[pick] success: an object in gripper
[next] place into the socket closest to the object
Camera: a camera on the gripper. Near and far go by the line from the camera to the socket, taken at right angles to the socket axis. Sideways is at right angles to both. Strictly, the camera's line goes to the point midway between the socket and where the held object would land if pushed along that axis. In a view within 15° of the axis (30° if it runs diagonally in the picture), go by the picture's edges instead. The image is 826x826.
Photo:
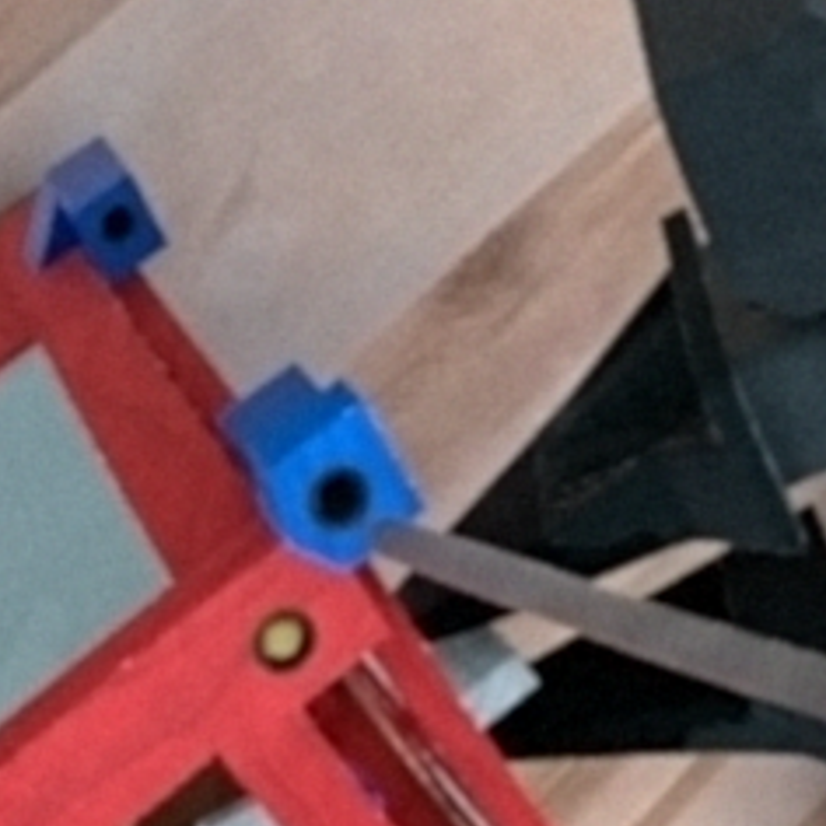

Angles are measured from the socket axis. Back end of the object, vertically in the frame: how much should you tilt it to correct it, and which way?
13°, down
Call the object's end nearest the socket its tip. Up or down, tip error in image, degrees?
Down 13°
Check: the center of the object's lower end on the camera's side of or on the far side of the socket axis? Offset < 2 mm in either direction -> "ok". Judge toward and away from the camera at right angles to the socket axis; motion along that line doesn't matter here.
far side
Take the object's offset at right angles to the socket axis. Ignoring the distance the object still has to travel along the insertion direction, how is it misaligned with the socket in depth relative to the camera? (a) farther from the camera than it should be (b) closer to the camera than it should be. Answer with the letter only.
a
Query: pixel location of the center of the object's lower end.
(374, 531)
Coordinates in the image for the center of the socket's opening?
(339, 499)
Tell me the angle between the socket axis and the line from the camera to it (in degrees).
30°
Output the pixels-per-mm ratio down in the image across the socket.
9.0
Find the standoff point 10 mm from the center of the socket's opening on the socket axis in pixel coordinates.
(371, 536)
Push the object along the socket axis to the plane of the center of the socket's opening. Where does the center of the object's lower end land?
(359, 513)
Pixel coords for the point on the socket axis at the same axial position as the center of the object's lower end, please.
(354, 516)
